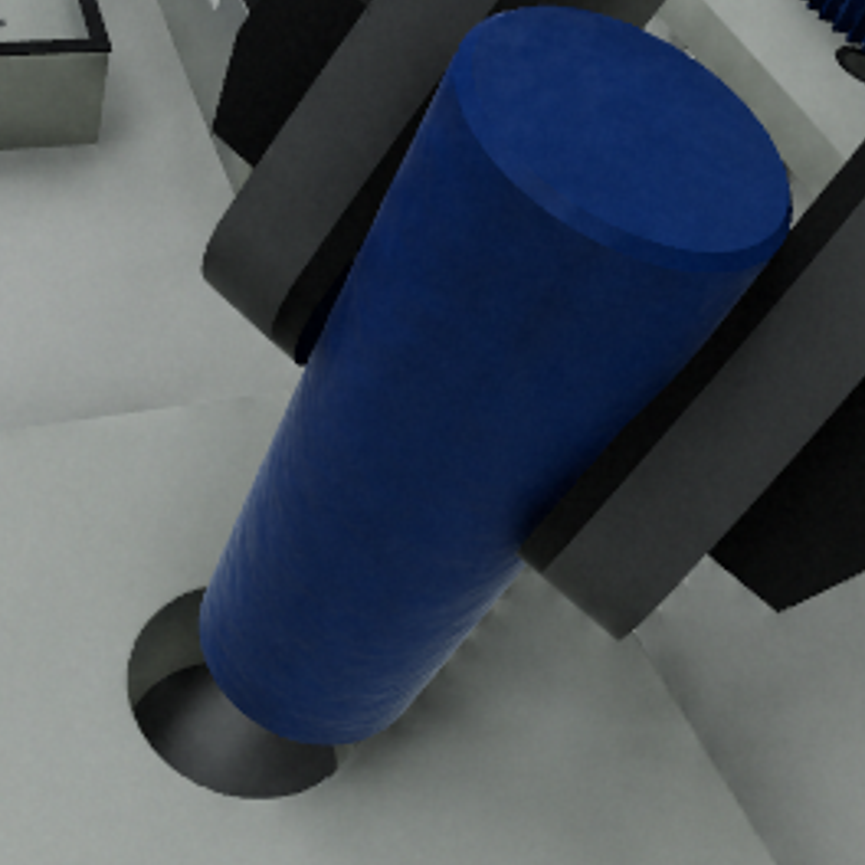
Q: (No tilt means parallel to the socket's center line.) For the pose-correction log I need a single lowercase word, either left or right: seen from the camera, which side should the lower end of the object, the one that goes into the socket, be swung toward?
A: right
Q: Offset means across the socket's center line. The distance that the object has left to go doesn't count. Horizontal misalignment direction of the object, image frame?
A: right
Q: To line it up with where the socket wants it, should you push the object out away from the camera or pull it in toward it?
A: Pull in
